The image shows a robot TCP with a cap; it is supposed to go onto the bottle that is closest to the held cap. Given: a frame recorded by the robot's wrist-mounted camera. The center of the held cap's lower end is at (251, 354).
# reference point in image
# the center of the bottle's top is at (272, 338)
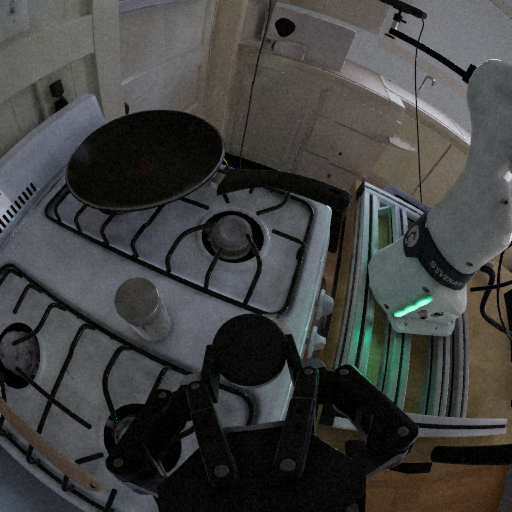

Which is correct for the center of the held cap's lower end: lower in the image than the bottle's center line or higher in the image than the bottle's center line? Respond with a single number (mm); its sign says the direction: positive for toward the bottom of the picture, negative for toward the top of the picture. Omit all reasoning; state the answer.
16.1
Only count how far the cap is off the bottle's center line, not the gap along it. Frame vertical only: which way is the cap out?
Toward the bottom
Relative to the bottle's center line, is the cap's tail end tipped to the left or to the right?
Left
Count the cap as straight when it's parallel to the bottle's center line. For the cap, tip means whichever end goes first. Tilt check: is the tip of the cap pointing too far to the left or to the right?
right
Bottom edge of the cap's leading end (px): (250, 388)
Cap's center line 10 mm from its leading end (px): (250, 351)
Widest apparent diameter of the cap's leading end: 70 px
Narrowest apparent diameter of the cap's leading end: 67 px
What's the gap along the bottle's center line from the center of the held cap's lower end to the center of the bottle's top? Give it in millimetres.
Hard to tell from this far: probably 12 to 34 mm. A closer look would help.
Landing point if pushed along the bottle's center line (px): (247, 357)
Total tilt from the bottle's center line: 13.1°
